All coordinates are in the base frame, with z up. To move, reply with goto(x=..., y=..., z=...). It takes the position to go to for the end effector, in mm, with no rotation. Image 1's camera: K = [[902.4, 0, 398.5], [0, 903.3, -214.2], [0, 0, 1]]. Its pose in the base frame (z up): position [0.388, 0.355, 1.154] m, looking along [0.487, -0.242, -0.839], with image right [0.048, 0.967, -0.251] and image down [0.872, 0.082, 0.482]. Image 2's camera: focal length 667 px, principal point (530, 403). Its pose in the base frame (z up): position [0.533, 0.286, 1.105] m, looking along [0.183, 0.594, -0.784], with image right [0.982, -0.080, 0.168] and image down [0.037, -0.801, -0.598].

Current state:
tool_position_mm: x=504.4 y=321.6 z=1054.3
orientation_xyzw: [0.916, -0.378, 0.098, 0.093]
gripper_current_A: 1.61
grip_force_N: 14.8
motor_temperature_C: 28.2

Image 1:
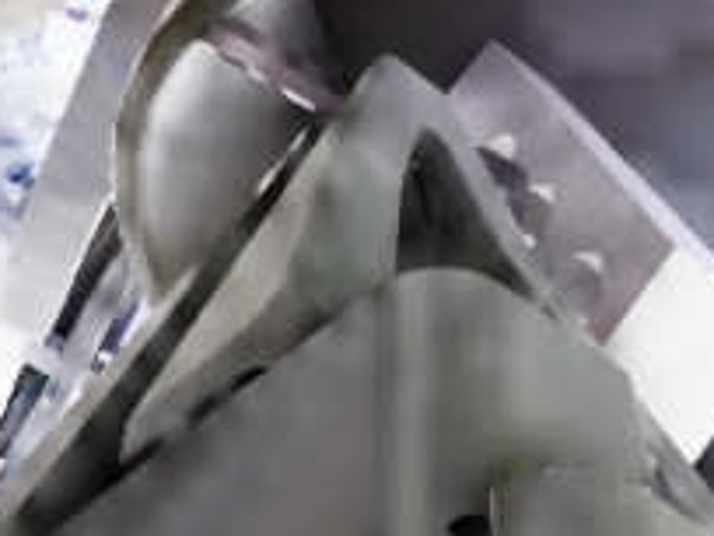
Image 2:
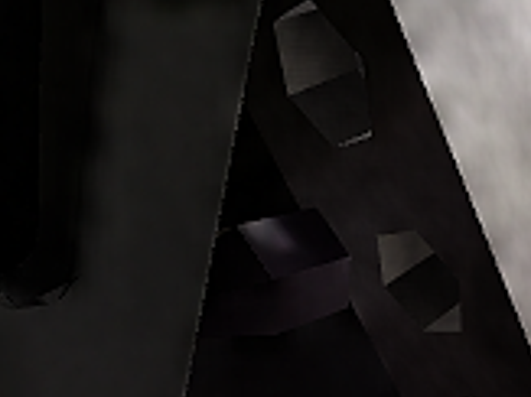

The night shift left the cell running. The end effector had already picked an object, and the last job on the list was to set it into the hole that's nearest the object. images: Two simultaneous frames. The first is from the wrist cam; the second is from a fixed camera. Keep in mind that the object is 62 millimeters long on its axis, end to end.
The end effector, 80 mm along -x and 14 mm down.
goto(x=424.4, y=321.6, z=1040.3)

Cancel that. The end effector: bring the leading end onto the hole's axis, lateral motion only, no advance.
goto(x=509.0, y=317.6, z=1049.1)
